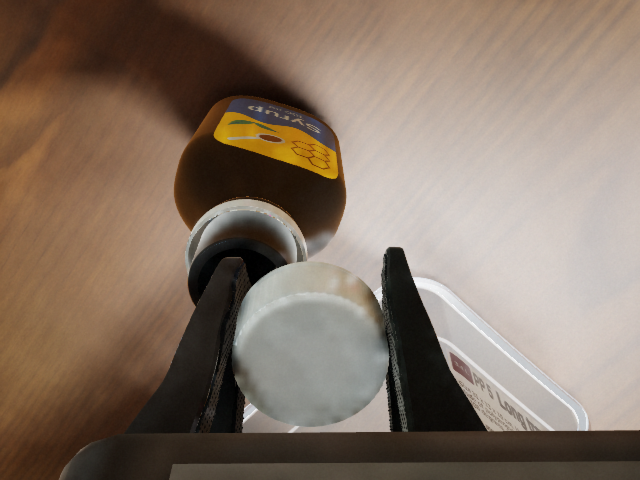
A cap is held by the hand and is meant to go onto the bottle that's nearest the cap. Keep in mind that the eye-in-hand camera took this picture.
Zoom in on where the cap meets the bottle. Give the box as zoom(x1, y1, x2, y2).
zoom(120, 120, 480, 480)
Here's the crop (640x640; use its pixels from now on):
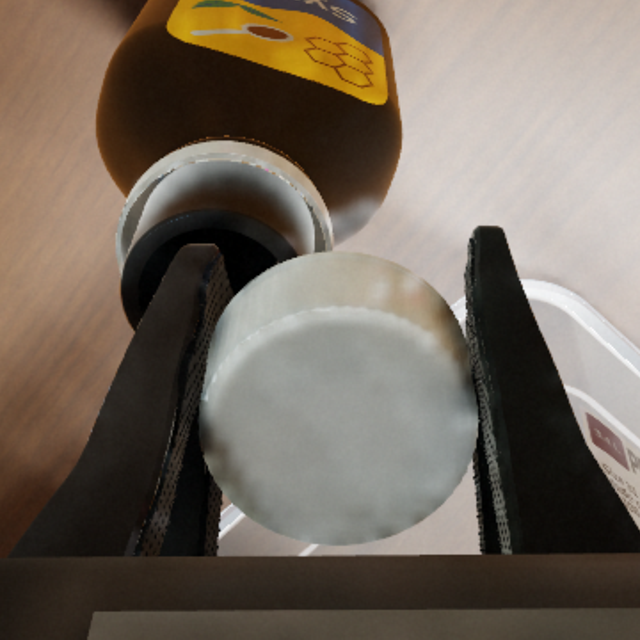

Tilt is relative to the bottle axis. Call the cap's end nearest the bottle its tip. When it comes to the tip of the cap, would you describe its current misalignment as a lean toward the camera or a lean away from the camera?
Away

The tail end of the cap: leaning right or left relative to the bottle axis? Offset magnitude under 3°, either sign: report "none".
none

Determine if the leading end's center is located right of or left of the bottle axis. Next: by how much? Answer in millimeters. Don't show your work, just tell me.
Right, 16 mm

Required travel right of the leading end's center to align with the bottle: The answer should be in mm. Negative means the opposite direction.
-16
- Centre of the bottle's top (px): [214, 297]
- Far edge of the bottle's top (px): [207, 378]
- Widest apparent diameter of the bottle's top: 193 px
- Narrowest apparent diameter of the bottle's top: 166 px
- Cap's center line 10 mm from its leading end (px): [338, 415]
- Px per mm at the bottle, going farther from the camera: 6.7
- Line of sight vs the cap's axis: 29°
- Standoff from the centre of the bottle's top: 17 mm
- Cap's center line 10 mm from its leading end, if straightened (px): [337, 420]
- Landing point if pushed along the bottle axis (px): [339, 300]
